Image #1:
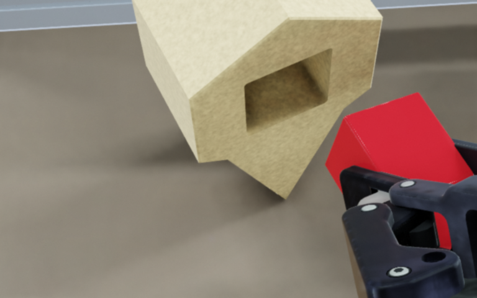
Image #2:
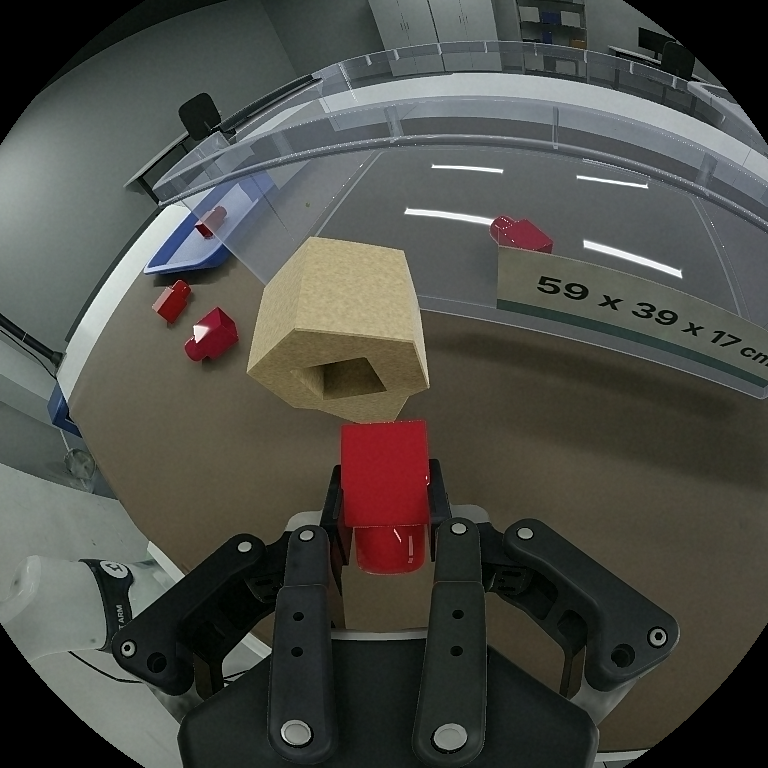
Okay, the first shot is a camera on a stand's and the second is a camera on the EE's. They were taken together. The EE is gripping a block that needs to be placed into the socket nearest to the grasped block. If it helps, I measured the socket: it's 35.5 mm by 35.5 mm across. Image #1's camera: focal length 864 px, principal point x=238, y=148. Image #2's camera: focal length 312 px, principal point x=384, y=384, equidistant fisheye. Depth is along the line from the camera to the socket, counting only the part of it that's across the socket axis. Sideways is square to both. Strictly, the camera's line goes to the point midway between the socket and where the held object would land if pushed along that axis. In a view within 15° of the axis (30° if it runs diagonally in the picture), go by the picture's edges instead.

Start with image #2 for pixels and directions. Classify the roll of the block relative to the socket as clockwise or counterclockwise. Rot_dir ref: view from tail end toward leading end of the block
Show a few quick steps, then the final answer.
Across its leading end, its midline runs from x=348, y=435 to x=423, y=431
Matched to the socket, that would run from x=350, y=436 to x=423, y=429
So it's rolled about 10° clockwise
=> clockwise
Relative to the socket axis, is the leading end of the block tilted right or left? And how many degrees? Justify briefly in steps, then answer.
Leading end at x=385, y=433
50 mm back along its center line: x=390, y=554
If it were straight, that would be at x=391, y=554
The difference has a component of 0.6 px left
At about 2.58 px/mm, that's 0.6 / 2.58 = 0.2 mm
Its tail end leans asin(0.2 / 50) = 0° that way
=> 0 degrees
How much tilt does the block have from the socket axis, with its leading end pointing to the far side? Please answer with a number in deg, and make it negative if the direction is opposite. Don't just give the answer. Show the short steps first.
If it were straight, the block would be seen about 73° from end-on
It's seen about 75° from end-on
Its tail end leans 75 - 73 = 2° to the far side, so its leading end points to the near side
=> -2
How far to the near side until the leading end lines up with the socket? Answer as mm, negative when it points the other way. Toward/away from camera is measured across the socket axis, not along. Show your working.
Image #2: leading end at x=385, y=433, socket at x=341, y=381
Image #1: leading end at x=370, y=129, socket at x=288, y=93
Let g be the gap along the axis, d the offset away from image #2's camera, and s the offset to the right in image #2
s ≈ 19.3 mm
In image #2 it looks 21.2 mm out along the axis: 0.9 g + 0.44 d - 0.03 s = 21.2
In image #1 it looks 18.4 mm across the axis (right is positive): -0.59 d + 0.81 s = 18.4
Solving: g = 26.5 mm, d = -4.7 mm
=> -4.7
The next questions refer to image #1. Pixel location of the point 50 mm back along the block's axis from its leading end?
x=444, y=242
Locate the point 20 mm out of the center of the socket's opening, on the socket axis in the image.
x=313, y=134
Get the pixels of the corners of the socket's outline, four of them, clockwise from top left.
x=244, y=84, x=332, y=47, x=327, y=101, x=246, y=137
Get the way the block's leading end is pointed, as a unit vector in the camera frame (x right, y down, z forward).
[-0.43, -0.78, 0.45]
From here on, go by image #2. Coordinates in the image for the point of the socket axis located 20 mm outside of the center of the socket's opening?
x=340, y=422
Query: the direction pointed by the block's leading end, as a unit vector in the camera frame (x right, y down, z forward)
[-0.04, -0.91, 0.41]
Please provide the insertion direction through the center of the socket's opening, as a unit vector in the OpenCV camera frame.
[-0.04, -0.90, 0.43]
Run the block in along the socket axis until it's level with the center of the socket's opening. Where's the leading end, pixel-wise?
x=383, y=376
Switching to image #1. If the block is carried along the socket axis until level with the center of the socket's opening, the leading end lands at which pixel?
x=334, y=75
